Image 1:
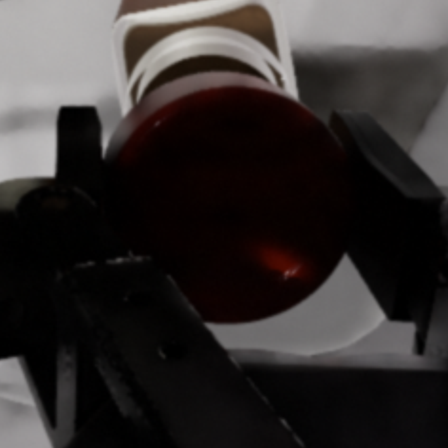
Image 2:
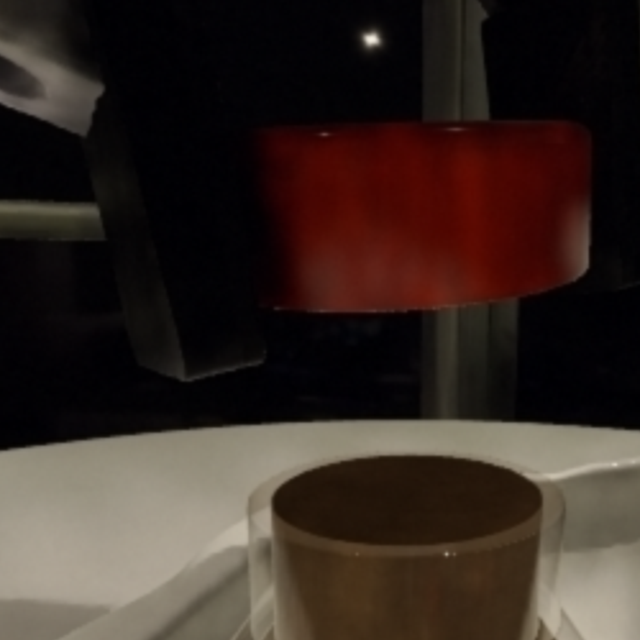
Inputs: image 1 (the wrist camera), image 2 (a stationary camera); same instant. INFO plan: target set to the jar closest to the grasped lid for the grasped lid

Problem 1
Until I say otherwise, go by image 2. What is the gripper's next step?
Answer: Swing the grasped lid's back end 3° right and 10° farther from the camera, pivoting on its leading end. Shift the grasped lid 1.5 mm right and 1.3 mm closer to the camera. Then slide it straight on.
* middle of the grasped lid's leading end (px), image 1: (215, 183)
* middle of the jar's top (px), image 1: (209, 125)
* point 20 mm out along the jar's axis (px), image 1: (211, 160)
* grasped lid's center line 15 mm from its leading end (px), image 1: (231, 210)
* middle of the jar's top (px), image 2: (408, 489)
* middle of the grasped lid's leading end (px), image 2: (397, 267)
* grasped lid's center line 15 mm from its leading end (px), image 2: (390, 131)
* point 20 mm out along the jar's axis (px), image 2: (410, 326)
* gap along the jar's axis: 26.8 mm
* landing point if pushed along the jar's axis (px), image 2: (396, 486)
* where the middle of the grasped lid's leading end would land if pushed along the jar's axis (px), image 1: (211, 133)

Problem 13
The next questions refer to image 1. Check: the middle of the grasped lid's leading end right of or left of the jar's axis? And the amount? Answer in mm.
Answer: right, 0.3 mm

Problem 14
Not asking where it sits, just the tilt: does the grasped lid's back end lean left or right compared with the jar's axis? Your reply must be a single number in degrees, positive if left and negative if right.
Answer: -9
